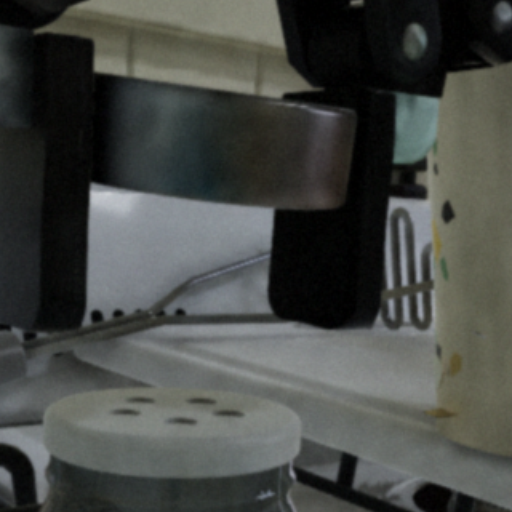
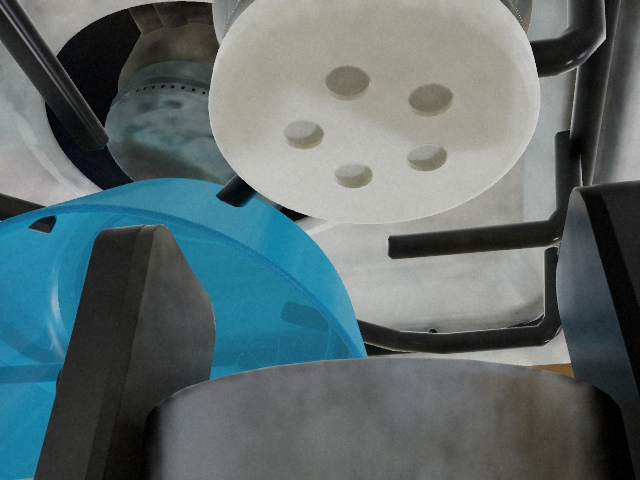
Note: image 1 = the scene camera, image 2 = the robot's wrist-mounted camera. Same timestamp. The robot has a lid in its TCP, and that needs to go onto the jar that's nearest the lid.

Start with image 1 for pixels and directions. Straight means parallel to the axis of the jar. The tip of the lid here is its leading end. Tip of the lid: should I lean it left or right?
Right.

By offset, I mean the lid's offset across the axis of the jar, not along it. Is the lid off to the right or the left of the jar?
It's off to the right.

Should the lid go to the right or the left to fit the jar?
It should go to the left.

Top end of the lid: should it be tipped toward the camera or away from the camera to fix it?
away

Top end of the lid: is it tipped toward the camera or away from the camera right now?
toward

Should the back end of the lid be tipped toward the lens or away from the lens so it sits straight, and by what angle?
Away from the lens, 6°

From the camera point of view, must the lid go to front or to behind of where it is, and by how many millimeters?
To behind, 4.1 mm

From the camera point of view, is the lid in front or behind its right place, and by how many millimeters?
In front, 4.1 mm

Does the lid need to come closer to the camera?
No.
